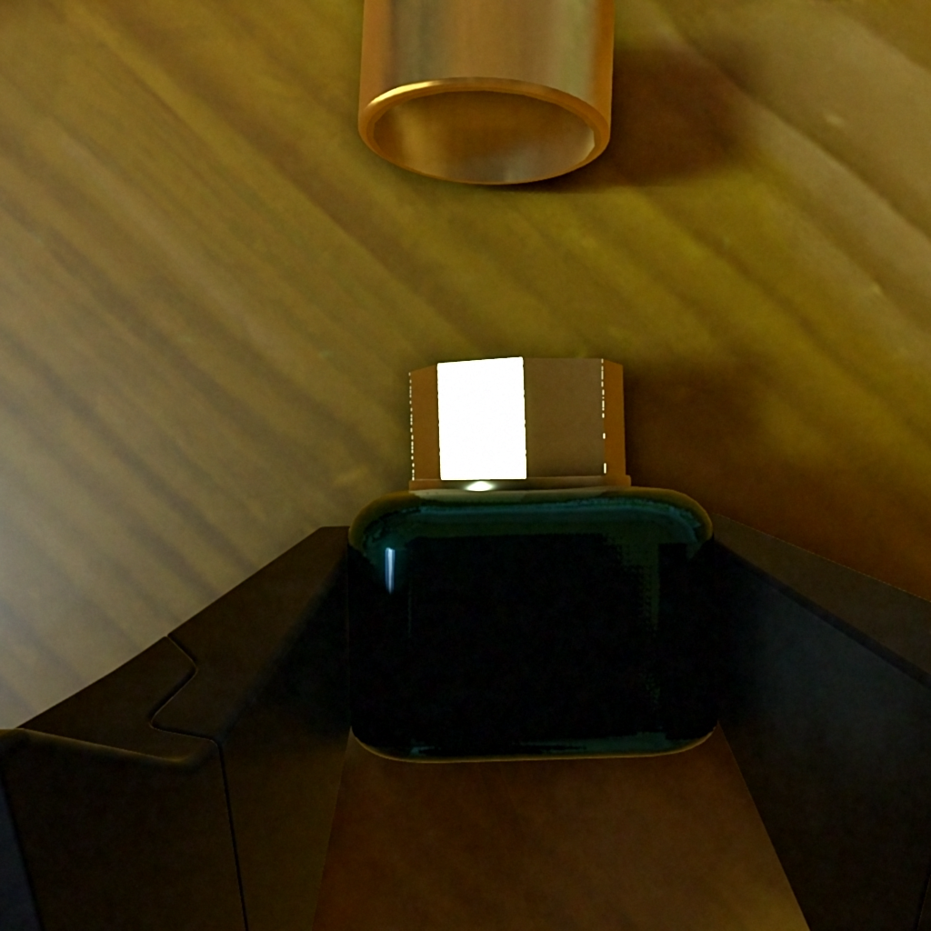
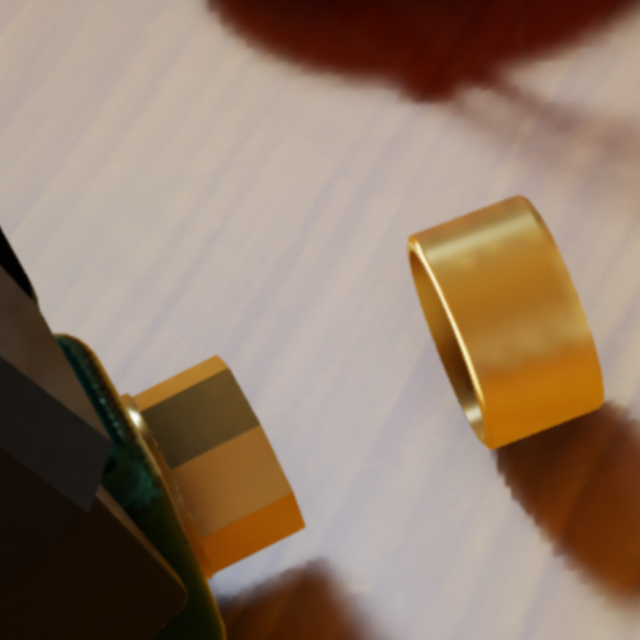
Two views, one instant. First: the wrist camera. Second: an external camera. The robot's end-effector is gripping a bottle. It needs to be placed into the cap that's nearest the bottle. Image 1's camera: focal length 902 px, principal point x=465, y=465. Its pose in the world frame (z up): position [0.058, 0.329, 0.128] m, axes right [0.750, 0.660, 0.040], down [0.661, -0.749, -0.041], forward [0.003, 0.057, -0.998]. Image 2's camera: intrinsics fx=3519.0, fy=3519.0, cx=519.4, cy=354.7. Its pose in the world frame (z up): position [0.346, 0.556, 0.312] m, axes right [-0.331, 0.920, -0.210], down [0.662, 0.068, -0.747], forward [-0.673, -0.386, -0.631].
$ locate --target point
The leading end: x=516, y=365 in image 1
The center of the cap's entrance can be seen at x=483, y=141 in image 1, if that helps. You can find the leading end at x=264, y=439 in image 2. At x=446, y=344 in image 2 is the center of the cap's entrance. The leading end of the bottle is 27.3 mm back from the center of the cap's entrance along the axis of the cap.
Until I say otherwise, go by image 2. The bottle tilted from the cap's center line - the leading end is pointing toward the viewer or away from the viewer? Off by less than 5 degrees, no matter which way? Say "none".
none

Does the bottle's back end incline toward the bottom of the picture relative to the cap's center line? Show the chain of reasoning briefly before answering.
Leading end at x=264, y=439
10 mm back along its center line: x=194, y=472
If it were straight, that would be at x=192, y=467
The difference has a component of 5.4 px toward the bottom of the picture
At about 7.68 px/mm, that's 5.4 / 7.68 = 0.7 mm
Its back end leans asin(0.7 / 10) = 4° that way, so its leading end points toward the top of the picture
Answer: yes

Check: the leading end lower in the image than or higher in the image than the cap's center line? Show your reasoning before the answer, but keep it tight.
Leading end at x=264, y=439, cap at x=446, y=344
Gap along the axis ≈ 27.3 mm
Pushed straight in, it lands at x=458, y=365
Its miss has a component of 23.6 px toward the bottom of the picture
Scale that way ≈ 7.57 px/mm
Offset = 23.6 / 7.57 = 3.1 mm
Answer: lower

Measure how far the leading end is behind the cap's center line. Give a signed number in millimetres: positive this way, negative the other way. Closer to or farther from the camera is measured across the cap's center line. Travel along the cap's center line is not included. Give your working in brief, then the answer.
Image 2: leading end at x=264, y=439, cap at x=446, y=344
Image 1: leading end at x=516, y=365, cap at x=483, y=141
Let g be the gap along the axis, d the offset away from image 2's camera, and s the offset downward in image 2
s ≈ 3.1 mm
In image 2 it looks 26.7 mm out along the axis: 0.99 g + 0.11 d = 26.7
In image 1 it looks 5.1 mm across the axis (right is positive): -0.8 d + 0.6 s = 5.1
Solving: g = 27.4 mm, d = -4.0 mm
Answer: -4.0
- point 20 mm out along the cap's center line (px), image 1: x=476, y=303
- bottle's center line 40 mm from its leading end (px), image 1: x=523, y=698
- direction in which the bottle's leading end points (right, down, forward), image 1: [-0.02, -1.00, 0.01]
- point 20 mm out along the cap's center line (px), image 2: x=305, y=398
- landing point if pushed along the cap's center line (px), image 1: x=525, y=143

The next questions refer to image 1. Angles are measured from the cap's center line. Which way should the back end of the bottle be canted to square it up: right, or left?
It should be canted left.

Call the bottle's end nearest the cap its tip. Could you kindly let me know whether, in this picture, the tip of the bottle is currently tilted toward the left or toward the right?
The tip is tilted toward the left.
